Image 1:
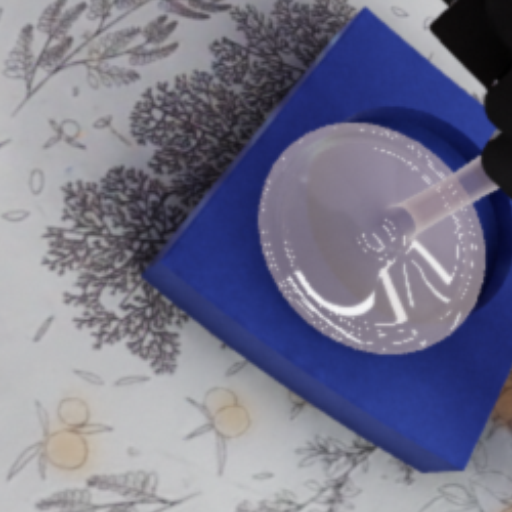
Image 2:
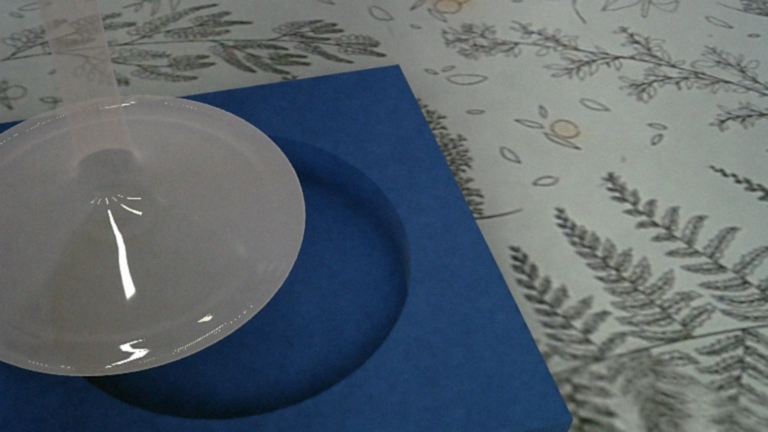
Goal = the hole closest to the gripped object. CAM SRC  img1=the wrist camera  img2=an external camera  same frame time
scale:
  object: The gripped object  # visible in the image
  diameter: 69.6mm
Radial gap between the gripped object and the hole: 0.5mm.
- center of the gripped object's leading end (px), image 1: (374, 236)
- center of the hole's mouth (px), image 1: (416, 212)
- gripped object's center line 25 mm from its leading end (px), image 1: (415, 214)
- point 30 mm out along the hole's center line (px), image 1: (466, 184)
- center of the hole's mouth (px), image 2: (229, 256)
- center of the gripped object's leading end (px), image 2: (121, 222)
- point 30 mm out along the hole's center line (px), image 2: (215, 142)
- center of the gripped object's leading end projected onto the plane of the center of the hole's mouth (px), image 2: (126, 243)
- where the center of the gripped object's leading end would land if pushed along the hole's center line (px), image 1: (365, 241)
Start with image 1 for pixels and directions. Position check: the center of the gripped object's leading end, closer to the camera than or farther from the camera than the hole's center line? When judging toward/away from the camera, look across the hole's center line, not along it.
closer
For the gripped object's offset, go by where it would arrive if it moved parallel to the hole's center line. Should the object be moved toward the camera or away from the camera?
away from the camera
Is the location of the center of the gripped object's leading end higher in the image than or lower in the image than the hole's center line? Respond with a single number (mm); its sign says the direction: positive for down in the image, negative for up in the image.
1
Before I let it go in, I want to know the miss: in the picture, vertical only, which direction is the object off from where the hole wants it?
Down
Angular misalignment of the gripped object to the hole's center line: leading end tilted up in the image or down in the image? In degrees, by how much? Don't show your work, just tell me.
0°
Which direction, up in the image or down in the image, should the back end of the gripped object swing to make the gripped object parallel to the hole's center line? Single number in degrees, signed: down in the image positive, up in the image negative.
0
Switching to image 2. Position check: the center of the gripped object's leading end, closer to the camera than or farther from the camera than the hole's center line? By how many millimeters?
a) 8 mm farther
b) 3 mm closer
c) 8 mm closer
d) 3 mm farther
a
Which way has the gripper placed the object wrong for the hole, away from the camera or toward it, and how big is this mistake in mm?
Away from the camera, 8 mm.
